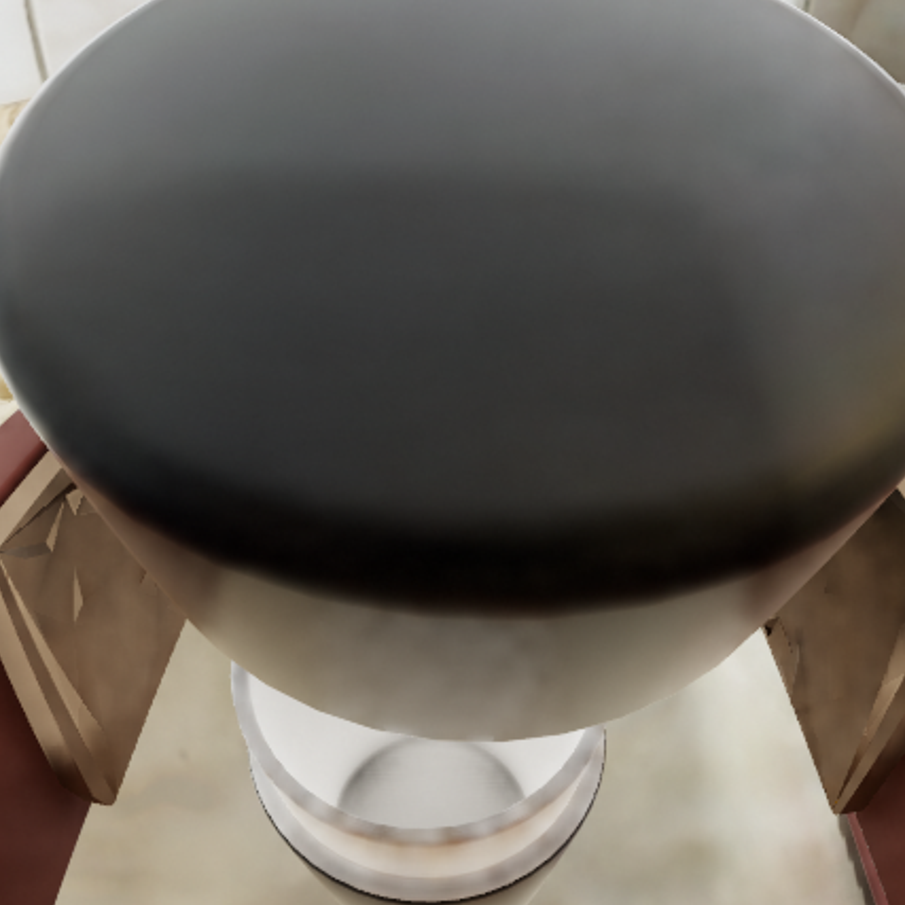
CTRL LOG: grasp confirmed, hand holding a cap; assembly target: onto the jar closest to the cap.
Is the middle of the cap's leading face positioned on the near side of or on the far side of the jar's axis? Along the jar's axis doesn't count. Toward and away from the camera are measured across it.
far side
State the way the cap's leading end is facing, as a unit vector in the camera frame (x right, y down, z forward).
[-0.06, 0.56, 0.83]
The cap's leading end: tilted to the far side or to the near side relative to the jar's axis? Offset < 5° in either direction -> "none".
far side
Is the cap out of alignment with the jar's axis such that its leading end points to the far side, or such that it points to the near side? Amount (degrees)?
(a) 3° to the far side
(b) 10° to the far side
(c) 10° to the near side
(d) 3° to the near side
b
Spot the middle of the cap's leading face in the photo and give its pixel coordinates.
[477, 367]
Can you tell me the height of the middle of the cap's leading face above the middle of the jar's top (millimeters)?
38.7 mm
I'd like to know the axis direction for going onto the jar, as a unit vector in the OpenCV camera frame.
[-0.05, 0.69, 0.72]
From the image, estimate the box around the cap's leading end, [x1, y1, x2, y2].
[118, 152, 827, 744]
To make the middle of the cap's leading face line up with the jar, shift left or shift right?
left
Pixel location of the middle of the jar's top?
[420, 652]
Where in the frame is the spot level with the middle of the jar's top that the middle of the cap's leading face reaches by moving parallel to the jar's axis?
[467, 640]
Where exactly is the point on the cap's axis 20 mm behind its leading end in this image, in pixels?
[491, 116]
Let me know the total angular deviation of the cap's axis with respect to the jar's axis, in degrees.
10°
